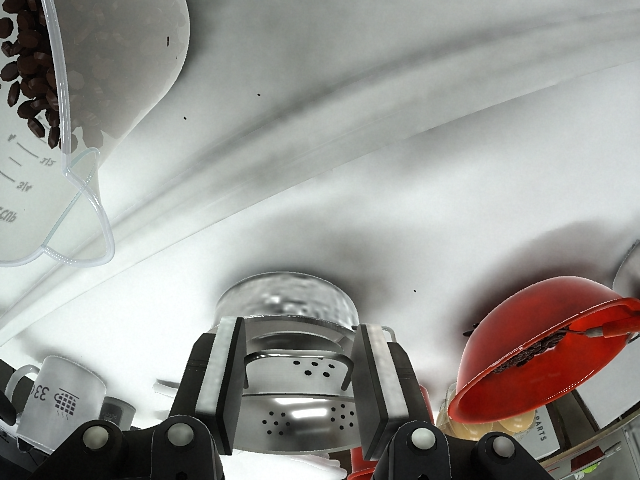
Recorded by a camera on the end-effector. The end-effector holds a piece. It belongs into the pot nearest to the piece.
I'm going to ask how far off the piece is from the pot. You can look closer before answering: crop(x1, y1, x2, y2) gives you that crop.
crop(110, 110, 480, 480)
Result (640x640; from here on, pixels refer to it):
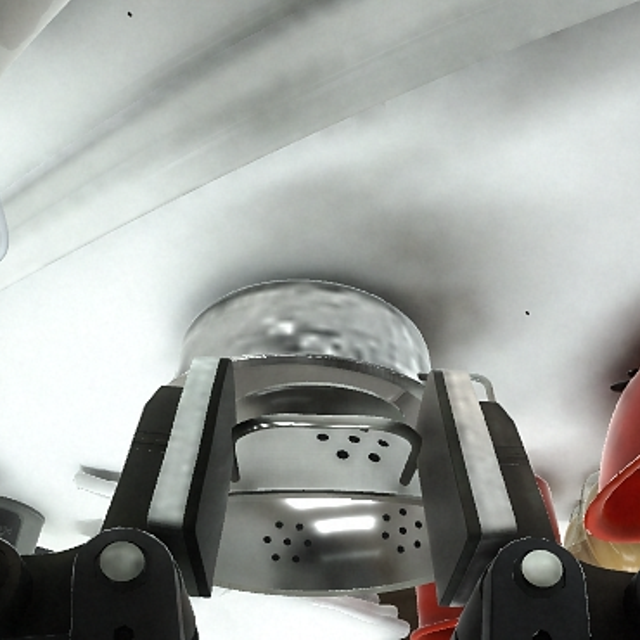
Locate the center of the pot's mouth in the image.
(301, 446)
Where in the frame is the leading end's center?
(313, 432)
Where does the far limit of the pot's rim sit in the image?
(301, 499)
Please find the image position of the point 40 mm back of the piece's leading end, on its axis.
(314, 559)
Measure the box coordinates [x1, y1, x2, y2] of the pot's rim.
[164, 366, 439, 499]
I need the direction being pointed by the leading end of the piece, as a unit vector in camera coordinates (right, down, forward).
[-0.05, -0.65, 0.76]
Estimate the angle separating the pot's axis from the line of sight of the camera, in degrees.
61.8 degrees
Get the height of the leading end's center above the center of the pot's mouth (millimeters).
4 mm
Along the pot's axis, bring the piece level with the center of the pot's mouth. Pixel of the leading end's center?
(313, 422)
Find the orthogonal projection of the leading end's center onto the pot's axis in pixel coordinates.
(301, 456)
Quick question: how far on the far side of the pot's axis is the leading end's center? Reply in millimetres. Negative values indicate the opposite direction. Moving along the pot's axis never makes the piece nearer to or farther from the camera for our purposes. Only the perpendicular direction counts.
-16
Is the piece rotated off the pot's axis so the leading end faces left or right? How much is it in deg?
left, 1.1 degrees
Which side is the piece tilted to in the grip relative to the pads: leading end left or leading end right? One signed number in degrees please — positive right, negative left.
-1.4
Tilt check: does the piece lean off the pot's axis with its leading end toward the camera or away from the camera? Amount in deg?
toward, 1.5 degrees
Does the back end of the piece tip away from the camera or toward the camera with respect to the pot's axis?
away
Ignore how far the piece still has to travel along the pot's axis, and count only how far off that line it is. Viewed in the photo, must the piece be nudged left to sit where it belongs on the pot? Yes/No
Yes
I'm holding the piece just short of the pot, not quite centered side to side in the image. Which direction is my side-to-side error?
Rightward.
